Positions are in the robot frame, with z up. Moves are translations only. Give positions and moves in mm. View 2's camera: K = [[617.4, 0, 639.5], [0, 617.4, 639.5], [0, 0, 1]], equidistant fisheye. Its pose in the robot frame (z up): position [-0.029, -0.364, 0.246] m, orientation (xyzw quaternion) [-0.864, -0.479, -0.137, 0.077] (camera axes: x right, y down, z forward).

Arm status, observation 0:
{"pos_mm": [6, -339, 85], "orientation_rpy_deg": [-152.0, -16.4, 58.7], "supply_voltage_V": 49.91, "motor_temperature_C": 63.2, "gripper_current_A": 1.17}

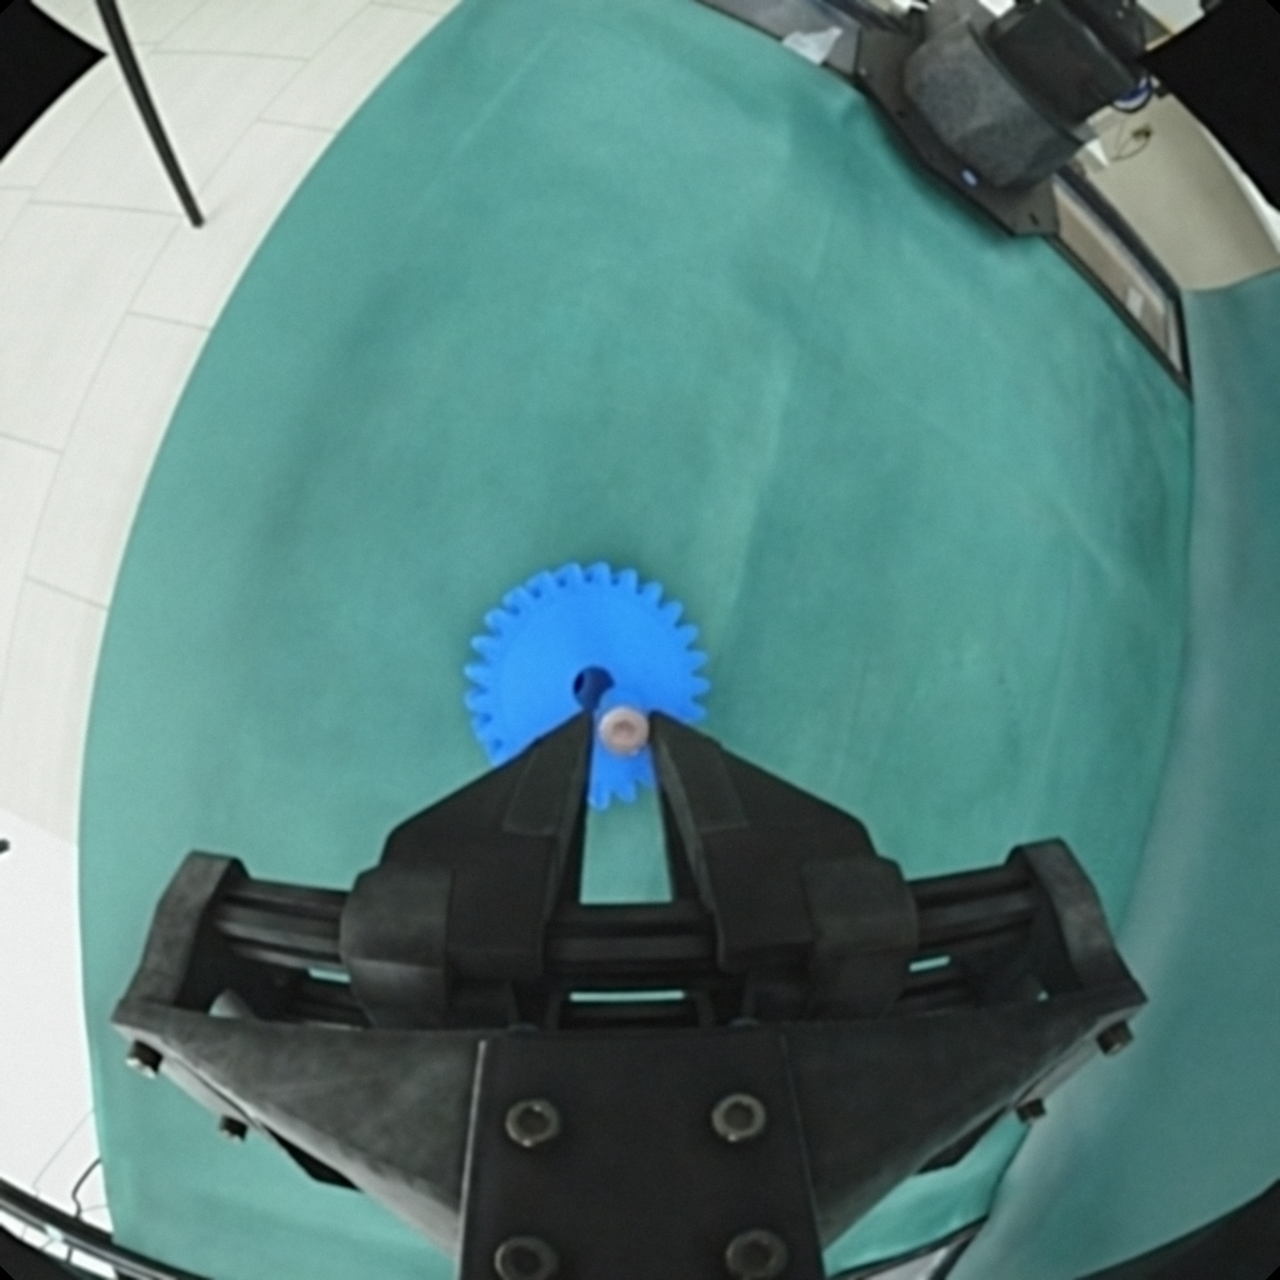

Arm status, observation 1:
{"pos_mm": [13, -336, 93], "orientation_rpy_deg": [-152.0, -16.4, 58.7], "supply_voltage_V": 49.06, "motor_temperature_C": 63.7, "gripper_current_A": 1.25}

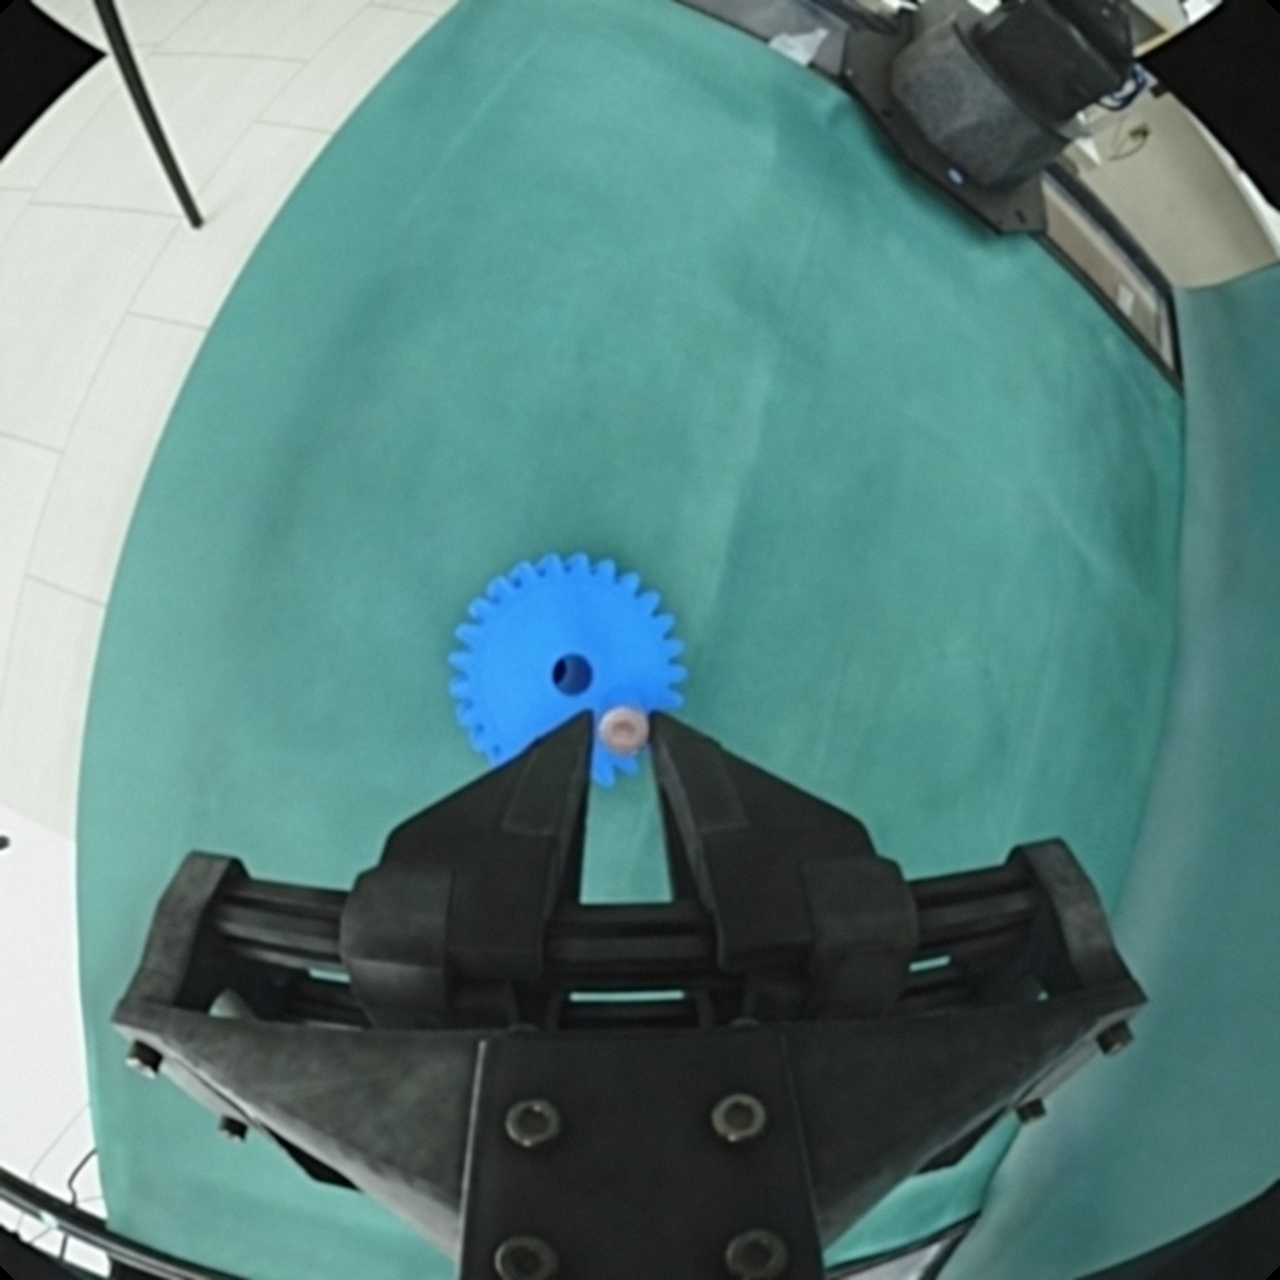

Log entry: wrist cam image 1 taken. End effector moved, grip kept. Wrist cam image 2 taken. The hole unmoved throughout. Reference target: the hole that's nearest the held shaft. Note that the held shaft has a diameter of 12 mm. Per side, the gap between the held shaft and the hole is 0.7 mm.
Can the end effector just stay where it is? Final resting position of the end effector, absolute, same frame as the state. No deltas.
[13, -336, 93]
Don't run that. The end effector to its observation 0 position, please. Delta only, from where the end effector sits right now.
[-7, -3, -8]
